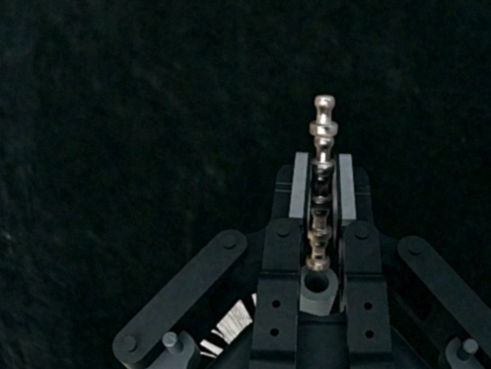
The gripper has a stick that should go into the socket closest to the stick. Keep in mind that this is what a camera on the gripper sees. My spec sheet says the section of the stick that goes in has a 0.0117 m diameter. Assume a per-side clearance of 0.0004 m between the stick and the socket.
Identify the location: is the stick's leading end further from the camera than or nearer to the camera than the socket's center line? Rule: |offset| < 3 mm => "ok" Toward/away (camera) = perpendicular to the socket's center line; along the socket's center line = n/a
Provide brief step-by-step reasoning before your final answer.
Leading end at [318, 265], socket at [316, 281]
Gap along the axis ≈ 6.2 mm
Pushed straight in, it lands at [316, 272]
Its miss has a component of 9.1 px further from the camera
Scale that way ≈ 1.72 px/mm
Offset = 9.1 / 1.72 = 5.3 mm
=> Further

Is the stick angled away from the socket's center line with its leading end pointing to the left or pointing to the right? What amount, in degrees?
10° right

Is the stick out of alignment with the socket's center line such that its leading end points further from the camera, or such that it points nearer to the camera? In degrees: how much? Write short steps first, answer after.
If it were straight, the stick would be seen about 33° from end-on
It's seen about 56° from end-on
Its back end leans 56 - 33 = 23° further from the camera, so its leading end points nearer to the camera
=> 23° nearer
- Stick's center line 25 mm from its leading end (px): [319, 220]
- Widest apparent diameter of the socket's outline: 25 px
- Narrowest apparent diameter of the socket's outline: 22 px
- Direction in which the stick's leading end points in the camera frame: [-0.05, 0.93, 0.37]
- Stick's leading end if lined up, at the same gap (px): [318, 275]
